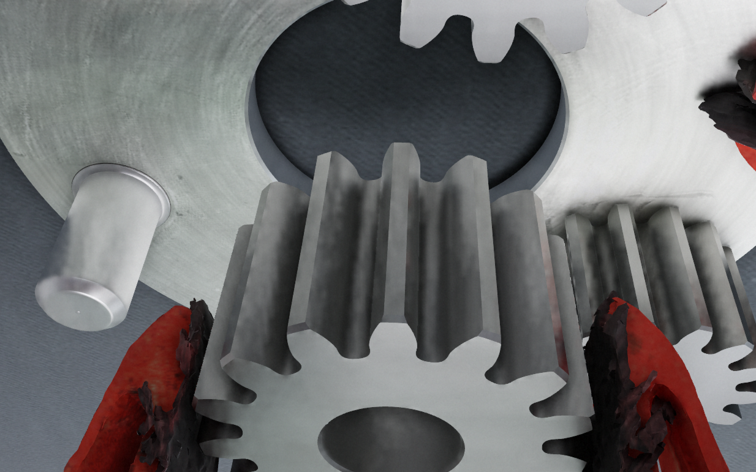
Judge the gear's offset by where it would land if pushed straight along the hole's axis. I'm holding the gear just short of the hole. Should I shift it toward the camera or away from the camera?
I should shift it away from the camera.

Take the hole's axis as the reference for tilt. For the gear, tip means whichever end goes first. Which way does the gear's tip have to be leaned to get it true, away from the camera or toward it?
Toward

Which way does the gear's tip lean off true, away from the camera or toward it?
Away
